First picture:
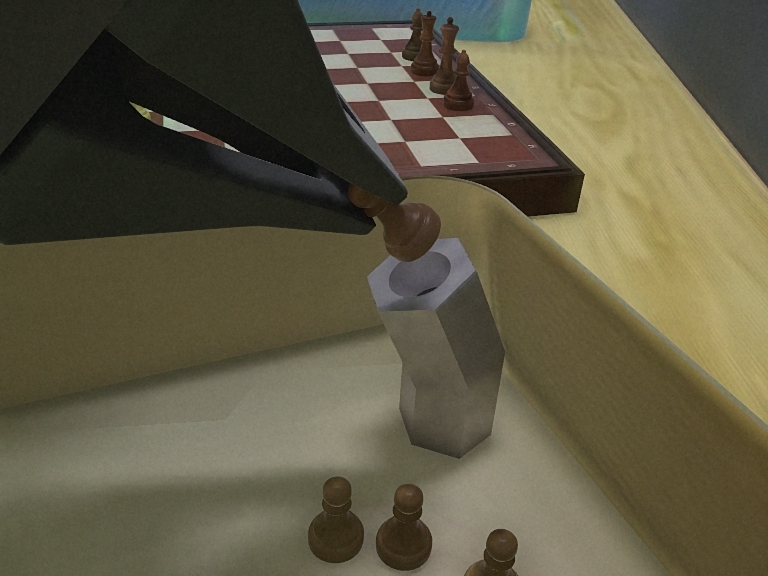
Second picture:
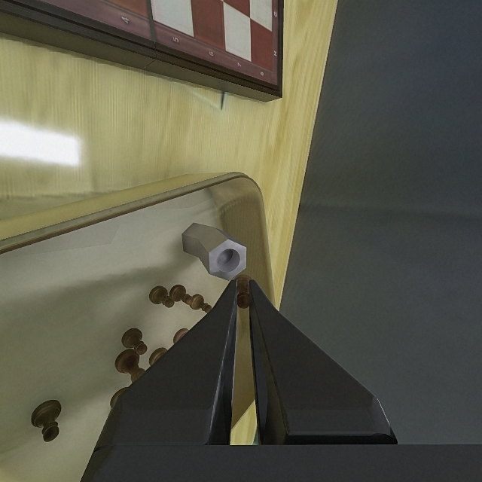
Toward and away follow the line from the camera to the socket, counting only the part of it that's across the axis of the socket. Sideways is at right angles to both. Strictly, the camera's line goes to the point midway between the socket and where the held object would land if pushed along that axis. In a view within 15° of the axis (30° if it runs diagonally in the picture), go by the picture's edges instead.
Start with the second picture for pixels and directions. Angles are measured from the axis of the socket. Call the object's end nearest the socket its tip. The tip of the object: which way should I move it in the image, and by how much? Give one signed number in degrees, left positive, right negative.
19°
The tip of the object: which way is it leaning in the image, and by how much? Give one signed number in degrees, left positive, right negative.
-19°
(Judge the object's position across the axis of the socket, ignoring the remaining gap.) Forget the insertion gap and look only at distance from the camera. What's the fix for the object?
Move it toward the camera.
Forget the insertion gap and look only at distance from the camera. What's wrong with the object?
Too far from the camera.
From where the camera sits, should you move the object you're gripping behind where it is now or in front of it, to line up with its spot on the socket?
In front
